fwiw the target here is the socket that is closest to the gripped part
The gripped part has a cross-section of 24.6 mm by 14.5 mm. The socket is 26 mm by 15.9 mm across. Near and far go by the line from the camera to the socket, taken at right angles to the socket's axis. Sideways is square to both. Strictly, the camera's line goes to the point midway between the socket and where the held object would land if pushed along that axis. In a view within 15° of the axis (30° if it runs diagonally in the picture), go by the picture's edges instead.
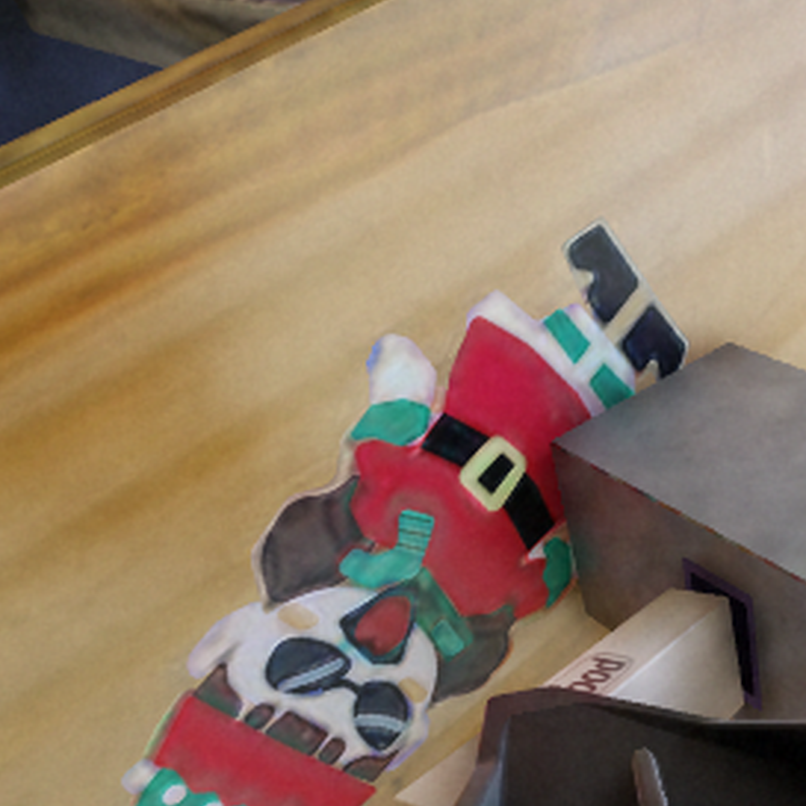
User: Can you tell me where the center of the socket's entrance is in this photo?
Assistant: (722, 634)
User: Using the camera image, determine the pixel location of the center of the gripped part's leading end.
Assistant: (707, 645)
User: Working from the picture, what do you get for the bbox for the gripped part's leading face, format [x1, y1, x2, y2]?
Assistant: [669, 586, 746, 705]
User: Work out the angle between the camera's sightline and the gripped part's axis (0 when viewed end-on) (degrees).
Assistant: 45°
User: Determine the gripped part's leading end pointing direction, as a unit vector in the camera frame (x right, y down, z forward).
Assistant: [0.58, -0.35, 0.73]
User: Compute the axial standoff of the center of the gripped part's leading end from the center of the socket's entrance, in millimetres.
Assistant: 5.3 mm
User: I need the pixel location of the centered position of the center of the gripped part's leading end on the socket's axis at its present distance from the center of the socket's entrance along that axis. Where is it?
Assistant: (704, 648)
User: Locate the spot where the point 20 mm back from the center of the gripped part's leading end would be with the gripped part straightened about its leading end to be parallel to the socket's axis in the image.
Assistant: (634, 701)
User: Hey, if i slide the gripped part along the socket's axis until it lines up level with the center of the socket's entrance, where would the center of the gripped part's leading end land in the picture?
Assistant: (726, 631)
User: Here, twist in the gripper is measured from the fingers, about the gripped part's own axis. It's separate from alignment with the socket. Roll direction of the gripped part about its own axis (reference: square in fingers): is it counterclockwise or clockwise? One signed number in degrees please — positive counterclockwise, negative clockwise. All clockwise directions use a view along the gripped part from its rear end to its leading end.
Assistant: 1
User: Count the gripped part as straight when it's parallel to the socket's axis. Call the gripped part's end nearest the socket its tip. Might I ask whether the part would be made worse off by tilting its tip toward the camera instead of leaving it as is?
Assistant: No
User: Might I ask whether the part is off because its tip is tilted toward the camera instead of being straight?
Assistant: No
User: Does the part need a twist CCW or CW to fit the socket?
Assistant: It needs a 12° twist CW.
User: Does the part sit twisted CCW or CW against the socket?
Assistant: It sits twisted 12° CCW.
